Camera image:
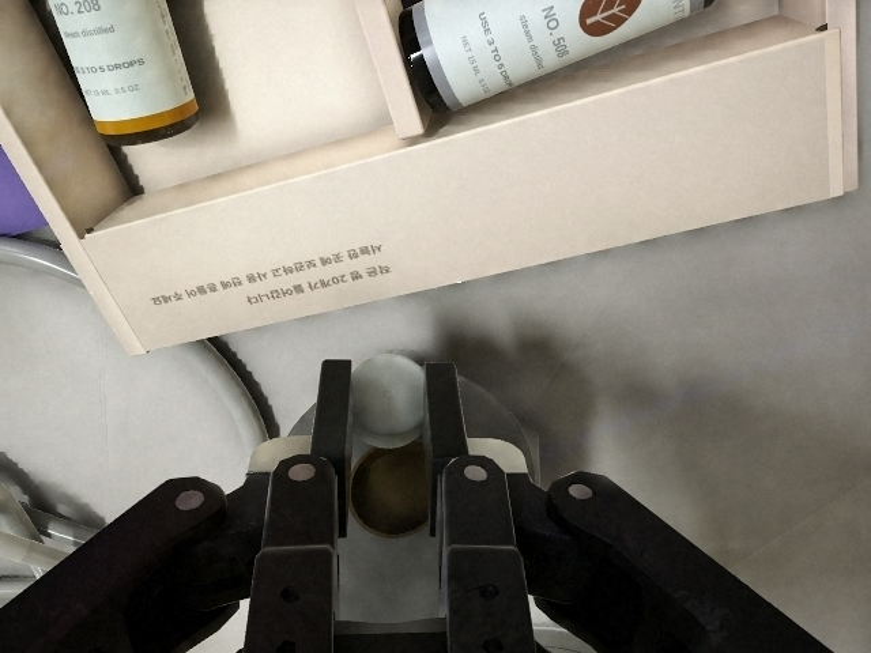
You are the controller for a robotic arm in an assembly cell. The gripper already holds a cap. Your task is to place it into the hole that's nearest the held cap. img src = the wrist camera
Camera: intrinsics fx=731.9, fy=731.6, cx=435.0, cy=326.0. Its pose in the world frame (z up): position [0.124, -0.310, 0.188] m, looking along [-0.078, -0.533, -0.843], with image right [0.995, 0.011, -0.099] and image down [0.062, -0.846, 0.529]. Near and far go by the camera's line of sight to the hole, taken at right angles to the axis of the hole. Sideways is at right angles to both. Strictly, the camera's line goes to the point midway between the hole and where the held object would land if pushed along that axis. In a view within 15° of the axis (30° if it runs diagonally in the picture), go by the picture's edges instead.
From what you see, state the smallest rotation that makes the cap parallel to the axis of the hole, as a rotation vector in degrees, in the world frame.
[-4, -7, 12]
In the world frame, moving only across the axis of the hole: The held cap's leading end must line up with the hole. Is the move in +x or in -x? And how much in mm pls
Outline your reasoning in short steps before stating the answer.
Move right ≈ -8.5 mm, along [0.81, 0.36, -0.46]
Move away from the camera ≈ -14.1 mm, along [-0.57, 0.31, -0.76]
x: -8.5 × 0.81 + -14.1 × -0.57 = 1.2 mm
So: +x, 1.2 mm
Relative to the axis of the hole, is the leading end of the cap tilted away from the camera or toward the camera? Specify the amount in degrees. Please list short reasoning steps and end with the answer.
Leading end at (388, 407)
10 mm back along its center line: (389, 393)
If it were straight, that would be at (379, 390)
The difference has a component of 6.8 px toward the camera
At about 3.57 px/mm, that's 6.8 / 3.57 = 1.9 mm
Its back end leans asin(1.9 / 10) = 11° that way, so its leading end points away from the camera
So: Away, 11°
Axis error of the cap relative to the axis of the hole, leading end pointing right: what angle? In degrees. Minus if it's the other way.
-9
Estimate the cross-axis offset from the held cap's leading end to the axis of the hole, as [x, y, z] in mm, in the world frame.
[1.2, -7.4, 14.6]
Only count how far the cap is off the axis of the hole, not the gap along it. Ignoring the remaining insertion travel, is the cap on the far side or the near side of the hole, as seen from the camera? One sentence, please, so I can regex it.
It is on the far side.
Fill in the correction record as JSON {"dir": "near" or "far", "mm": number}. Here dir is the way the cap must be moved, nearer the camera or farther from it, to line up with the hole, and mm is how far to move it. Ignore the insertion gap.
{"dir": "near", "mm": 14.1}
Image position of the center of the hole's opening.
(396, 486)
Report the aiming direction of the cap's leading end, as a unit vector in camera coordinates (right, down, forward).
[-0.07, 0.44, 0.89]
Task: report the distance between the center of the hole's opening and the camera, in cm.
19.6 cm
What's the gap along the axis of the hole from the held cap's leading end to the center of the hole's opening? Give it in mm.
13.8 mm
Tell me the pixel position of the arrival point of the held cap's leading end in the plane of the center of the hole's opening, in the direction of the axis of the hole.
(399, 428)
